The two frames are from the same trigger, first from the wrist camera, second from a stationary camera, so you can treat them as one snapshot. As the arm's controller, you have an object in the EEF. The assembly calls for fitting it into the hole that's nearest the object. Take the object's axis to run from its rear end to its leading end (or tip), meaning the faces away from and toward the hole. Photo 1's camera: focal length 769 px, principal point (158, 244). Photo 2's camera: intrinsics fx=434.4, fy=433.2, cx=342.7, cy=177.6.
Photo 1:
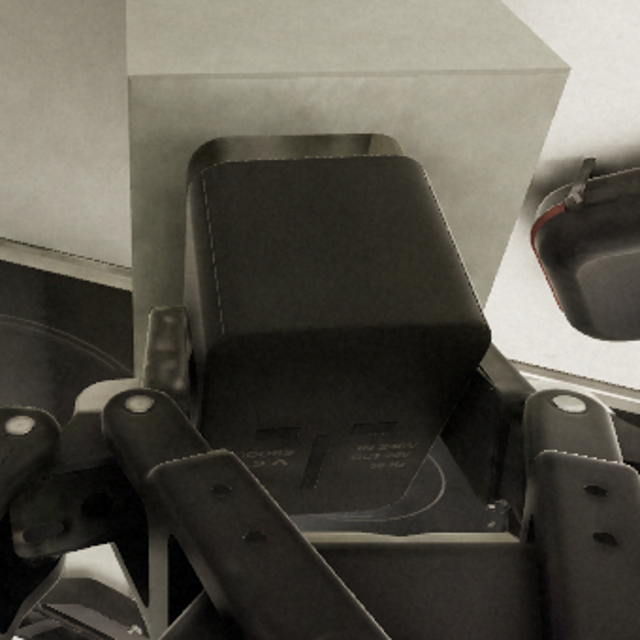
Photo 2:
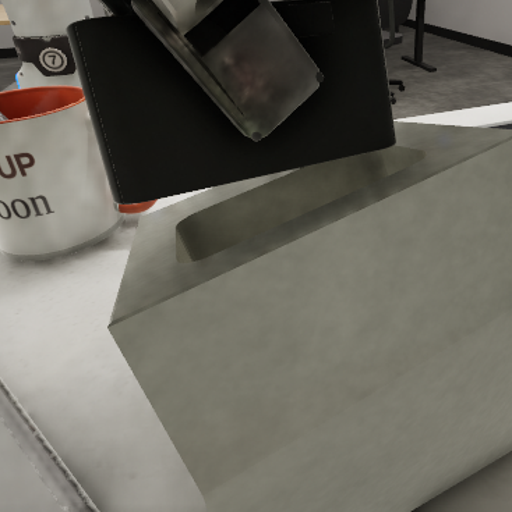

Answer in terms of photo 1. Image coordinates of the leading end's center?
(287, 278)

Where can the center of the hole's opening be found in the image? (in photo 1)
(282, 269)

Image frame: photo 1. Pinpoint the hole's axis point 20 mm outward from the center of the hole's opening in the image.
(297, 326)

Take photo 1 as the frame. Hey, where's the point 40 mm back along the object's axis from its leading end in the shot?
(321, 438)

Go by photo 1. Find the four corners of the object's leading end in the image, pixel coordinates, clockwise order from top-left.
(188, 159), (434, 150), (359, 363), (180, 372)

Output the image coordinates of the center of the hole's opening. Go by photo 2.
(295, 190)

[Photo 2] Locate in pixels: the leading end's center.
(258, 163)

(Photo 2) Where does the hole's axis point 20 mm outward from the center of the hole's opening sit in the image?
(272, 130)

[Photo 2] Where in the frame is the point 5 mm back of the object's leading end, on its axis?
(254, 147)

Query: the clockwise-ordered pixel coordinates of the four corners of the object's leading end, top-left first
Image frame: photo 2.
(128, 180), (344, 136), (408, 144), (109, 210)

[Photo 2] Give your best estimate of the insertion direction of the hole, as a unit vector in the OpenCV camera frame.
[0.31, 0.91, 0.28]

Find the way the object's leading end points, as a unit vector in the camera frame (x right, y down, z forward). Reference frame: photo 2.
[0.16, 0.97, 0.21]

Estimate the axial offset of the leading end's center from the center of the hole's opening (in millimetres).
12.6 mm

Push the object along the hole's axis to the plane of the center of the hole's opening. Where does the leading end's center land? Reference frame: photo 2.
(273, 201)

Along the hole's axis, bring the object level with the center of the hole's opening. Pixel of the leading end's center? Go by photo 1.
(278, 244)

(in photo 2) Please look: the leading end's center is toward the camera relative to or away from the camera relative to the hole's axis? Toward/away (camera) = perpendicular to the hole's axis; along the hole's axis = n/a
Toward

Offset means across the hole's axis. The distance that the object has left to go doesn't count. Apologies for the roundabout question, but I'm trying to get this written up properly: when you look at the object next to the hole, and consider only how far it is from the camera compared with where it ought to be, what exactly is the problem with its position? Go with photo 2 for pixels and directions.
It's too close to the camera

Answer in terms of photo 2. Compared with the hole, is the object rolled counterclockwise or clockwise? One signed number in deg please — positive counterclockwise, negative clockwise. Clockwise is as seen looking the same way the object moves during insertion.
1

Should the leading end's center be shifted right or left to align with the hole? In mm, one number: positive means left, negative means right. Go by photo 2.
-7.6

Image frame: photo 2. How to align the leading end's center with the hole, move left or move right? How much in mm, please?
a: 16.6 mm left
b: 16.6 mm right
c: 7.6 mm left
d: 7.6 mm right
d

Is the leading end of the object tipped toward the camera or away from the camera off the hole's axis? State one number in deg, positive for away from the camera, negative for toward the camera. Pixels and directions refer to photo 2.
-2

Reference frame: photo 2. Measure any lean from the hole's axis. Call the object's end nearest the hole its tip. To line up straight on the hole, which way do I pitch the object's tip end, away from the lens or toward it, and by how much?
Away from the lens, 2°
